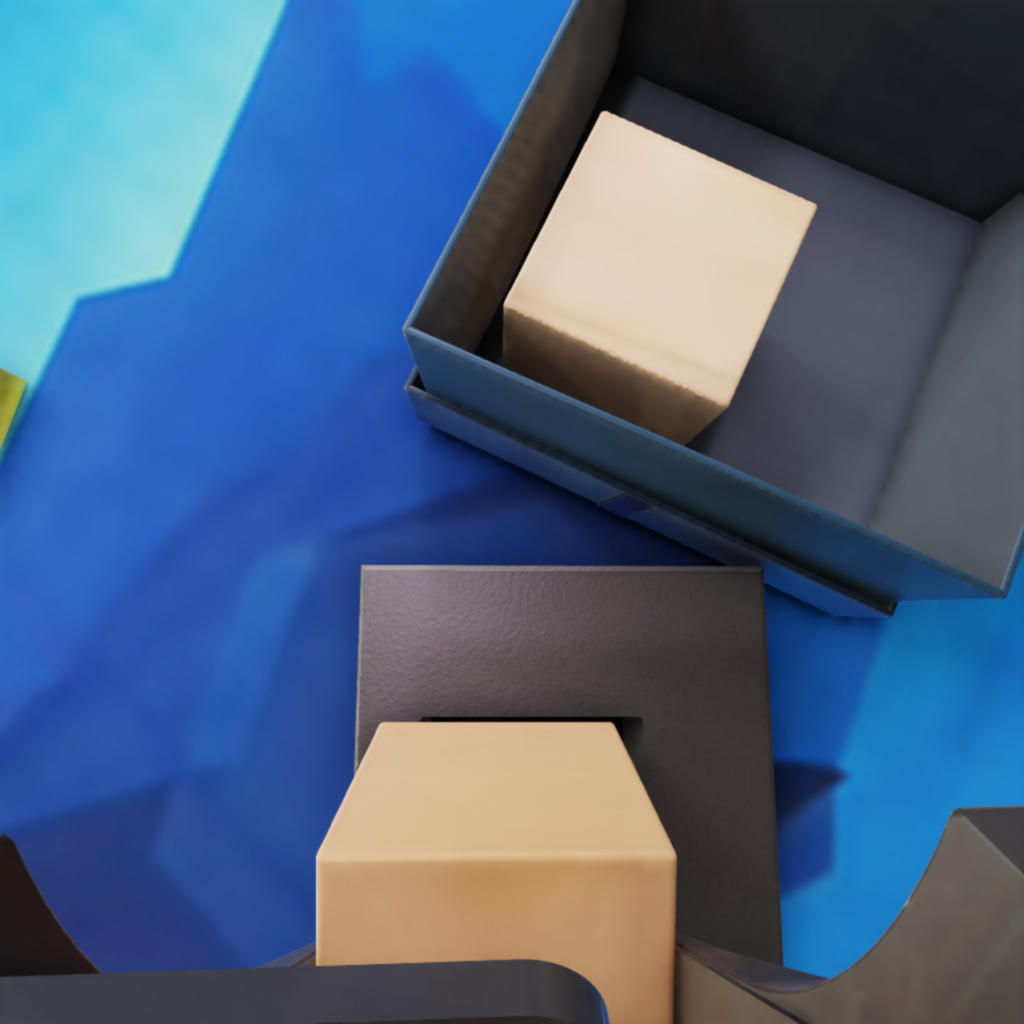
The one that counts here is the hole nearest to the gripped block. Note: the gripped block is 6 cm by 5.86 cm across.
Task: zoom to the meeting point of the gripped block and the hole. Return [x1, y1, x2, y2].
[170, 514, 680, 1024]
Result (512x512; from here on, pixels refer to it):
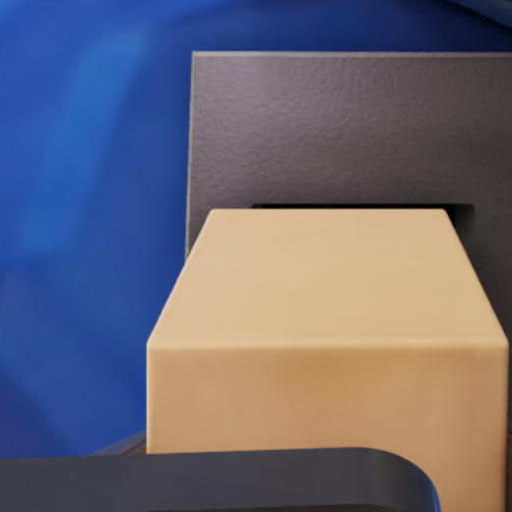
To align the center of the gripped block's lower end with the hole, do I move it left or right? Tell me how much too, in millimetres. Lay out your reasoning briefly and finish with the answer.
Leading end at [327, 325], hole at [363, 324]
Gap along the axis ≈ 11.0 mm
Pushed straight in, it lands at [328, 311]
Its miss has a component of 34.4 px left
Scale that way ≈ 3.74 px/mm
Offset = 34.4 / 3.74 = 9.2 mm
Answer: right, 9.2 mm
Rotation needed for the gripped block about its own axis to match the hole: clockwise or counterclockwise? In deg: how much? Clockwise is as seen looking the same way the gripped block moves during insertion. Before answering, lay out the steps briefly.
Across its leading end, its midline runs from [210, 325] to [444, 324]
Matched to the hole, that would run from [210, 325] to [444, 324]
So it's rolled about 0°
Answer: 0°
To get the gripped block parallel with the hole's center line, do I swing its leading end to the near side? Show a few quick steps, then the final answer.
Leading end at [327, 325]
30 mm back along its center line: [327, 402]
If it were straight, that would be at [327, 374]
The difference has a component of 28.8 px to the far side
At about 5.17 px/mm, that's 28.8 / 5.17 = 5.6 mm
Its tail end leans asin(5.6 / 30) = 11° that way, so its leading end points to the near side
Answer: no
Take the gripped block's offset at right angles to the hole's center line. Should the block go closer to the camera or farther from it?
Farther
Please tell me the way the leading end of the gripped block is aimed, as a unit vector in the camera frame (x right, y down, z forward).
[-0.02, -0.05, 1.00]
